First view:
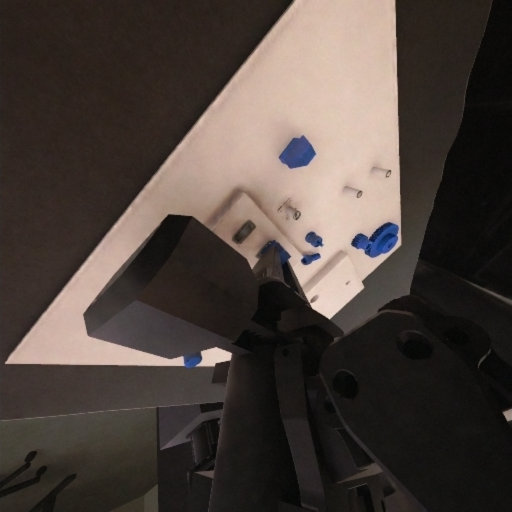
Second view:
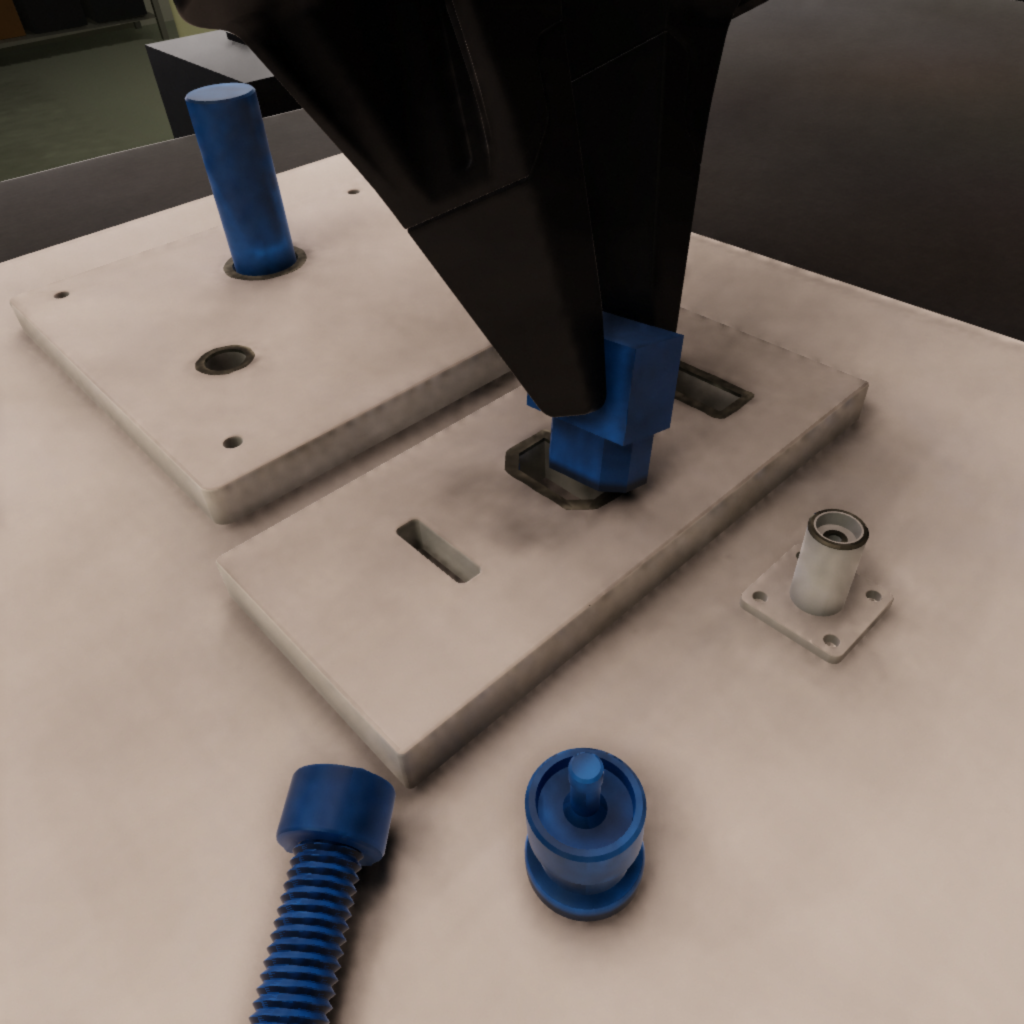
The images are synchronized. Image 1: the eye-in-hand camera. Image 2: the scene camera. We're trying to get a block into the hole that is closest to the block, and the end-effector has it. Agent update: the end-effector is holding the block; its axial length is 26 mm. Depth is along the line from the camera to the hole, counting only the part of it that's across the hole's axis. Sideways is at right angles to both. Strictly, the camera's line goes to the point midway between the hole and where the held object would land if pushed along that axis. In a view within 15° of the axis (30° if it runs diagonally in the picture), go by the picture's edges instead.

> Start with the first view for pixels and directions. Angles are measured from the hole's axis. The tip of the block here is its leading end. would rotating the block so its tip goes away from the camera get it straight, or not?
no
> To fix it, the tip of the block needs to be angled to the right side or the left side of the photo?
It needs to be angled to the left side.
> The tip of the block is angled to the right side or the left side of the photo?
It is angled to the right side.
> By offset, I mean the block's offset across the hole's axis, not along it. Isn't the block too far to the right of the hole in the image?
Yes
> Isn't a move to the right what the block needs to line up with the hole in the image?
No
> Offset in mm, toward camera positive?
1.6 mm
